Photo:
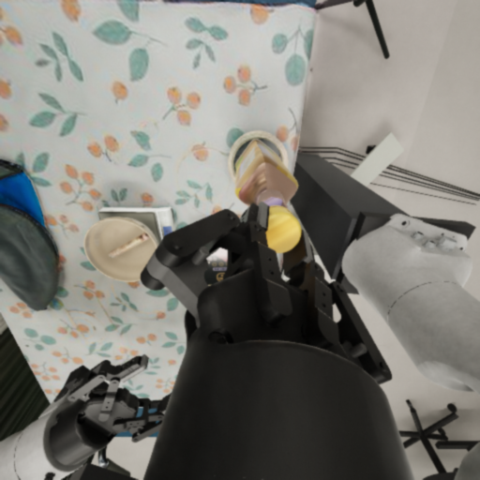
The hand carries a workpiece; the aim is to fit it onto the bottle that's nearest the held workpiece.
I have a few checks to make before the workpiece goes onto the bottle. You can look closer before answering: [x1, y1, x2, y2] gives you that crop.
[220, 160, 320, 260]
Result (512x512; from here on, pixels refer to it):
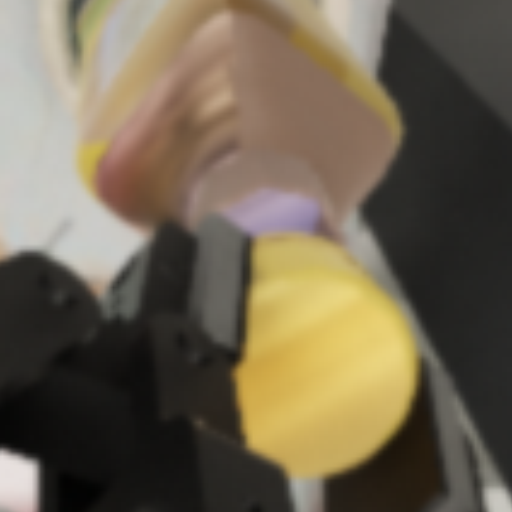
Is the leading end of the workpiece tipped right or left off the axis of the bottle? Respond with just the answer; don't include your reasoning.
left
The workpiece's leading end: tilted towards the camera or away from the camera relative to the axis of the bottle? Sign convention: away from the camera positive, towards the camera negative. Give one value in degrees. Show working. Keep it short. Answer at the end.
If it were straight, the workpiece would be seen about 27° from end-on
It's seen about 19° from end-on
Its rear end leans 27 - 19 = 8° towards the camera, so its leading end points away from the camera
Final answer: 8
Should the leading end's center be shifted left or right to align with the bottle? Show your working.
Leading end at (280, 336), bottle at (271, 251)
Gap along the axis ≈ 35.0 mm
Pushed straight on, it lands at (255, 252)
Its miss has a component of 15.6 px left
Scale that way ≈ 5.69 px/mm
Offset = 15.6 / 5.69 = 2.7 mm
Final answer: right
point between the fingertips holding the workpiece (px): (289, 356)
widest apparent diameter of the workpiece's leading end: 214 px
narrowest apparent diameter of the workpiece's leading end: 198 px
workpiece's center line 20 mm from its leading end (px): (308, 374)
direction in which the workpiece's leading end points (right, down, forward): [-0.07, -0.32, 0.95]
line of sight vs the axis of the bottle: 23 degrees
